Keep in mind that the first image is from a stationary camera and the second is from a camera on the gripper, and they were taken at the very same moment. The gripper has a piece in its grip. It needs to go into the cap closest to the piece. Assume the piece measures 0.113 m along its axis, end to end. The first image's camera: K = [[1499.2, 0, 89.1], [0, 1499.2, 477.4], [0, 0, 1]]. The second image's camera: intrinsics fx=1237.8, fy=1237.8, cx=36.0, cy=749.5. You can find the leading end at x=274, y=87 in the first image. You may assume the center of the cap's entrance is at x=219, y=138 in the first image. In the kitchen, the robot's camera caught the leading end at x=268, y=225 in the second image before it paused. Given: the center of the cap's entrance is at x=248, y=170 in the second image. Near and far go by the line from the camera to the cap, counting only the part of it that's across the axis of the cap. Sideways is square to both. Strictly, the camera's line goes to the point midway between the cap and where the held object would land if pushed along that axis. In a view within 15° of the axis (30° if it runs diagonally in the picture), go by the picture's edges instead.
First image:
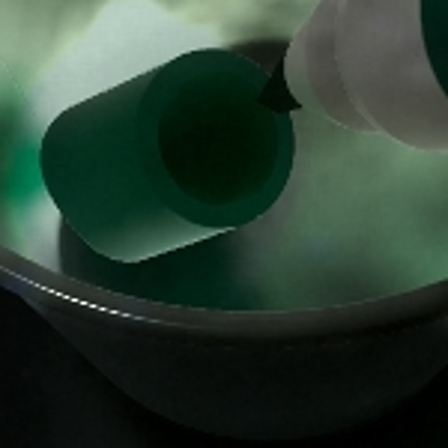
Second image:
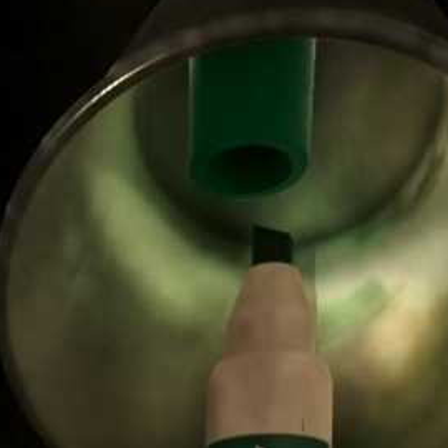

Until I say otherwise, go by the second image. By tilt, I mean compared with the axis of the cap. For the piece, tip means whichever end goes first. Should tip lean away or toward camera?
away

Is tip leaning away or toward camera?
toward

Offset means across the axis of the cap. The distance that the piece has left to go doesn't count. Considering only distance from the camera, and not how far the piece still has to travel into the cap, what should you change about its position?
Move it farther from the camera

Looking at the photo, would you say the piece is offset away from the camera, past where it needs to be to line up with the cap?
No

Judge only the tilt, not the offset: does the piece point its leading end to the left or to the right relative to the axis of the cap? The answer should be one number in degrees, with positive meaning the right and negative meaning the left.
1
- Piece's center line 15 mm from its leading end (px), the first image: x=378, y=60
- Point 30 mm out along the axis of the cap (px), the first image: x=410, y=70
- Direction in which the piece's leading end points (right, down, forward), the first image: [-0.42, -0.09, 0.90]
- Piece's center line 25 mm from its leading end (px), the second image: x=264, y=408
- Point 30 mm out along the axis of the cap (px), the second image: x=245, y=381
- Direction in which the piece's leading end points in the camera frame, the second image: [0.03, -1.00, 0.01]
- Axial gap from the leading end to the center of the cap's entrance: 8.7 mm
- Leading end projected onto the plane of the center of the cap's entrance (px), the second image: x=269, y=164
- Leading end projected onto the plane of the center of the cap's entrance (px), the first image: x=227, y=106

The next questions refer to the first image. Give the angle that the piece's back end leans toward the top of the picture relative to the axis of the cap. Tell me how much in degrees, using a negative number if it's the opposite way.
-4

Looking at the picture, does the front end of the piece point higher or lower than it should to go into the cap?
higher

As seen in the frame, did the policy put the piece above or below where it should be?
Above

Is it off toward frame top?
Yes
